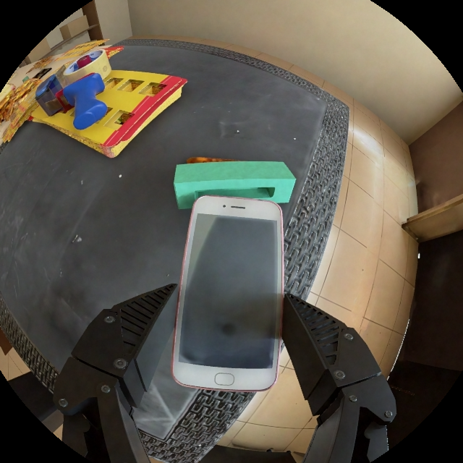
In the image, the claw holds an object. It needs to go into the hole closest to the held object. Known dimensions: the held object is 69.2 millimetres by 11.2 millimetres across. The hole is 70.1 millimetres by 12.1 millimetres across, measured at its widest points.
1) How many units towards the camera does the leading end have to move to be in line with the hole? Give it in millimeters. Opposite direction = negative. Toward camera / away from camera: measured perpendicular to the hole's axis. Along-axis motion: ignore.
-2.2

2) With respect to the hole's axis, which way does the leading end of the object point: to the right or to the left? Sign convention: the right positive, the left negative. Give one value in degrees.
+17

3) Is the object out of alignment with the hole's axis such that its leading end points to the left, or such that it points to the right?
right

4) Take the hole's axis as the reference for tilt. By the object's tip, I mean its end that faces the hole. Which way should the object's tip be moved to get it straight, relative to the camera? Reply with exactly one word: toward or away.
away

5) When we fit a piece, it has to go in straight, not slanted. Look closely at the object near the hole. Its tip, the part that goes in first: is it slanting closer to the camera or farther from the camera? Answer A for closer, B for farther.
A

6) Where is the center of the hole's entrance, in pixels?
(236, 193)

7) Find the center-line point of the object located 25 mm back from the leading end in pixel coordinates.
(236, 228)

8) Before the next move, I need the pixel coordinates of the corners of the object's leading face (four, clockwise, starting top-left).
(202, 193), (275, 200), (272, 207), (203, 200)

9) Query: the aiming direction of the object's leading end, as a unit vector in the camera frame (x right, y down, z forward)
[0.08, -0.91, 0.40]

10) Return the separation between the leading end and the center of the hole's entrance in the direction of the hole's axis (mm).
11.2

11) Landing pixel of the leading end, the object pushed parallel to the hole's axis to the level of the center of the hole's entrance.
(236, 191)

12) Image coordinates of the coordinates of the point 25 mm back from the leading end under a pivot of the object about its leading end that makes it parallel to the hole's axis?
(244, 222)
